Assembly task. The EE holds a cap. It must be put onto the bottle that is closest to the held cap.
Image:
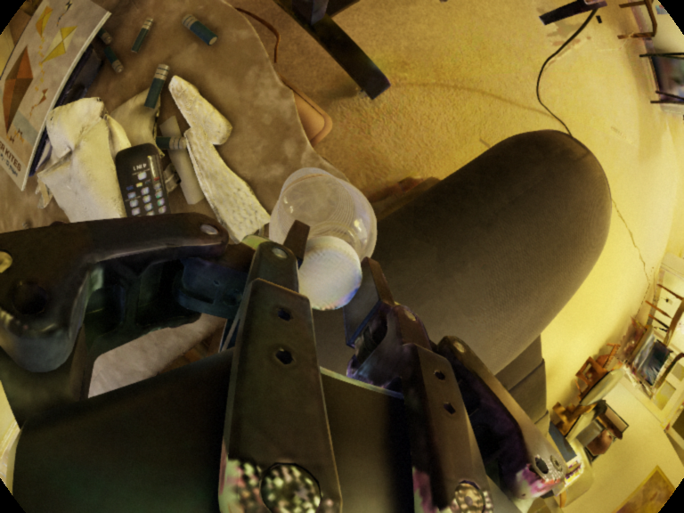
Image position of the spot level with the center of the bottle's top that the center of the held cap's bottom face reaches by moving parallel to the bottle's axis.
(322, 260)
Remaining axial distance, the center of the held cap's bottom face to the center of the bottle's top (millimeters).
9.7 mm
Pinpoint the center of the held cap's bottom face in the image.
(325, 268)
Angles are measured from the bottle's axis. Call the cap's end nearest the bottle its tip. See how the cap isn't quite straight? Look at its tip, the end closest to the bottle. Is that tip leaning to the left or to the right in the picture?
Right
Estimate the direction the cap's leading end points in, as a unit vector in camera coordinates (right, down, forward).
[-0.05, -0.38, 0.92]
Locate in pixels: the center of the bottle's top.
(334, 260)
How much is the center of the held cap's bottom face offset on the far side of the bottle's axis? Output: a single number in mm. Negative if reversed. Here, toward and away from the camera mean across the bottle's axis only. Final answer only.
-1.7
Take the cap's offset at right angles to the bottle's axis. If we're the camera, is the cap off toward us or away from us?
toward us
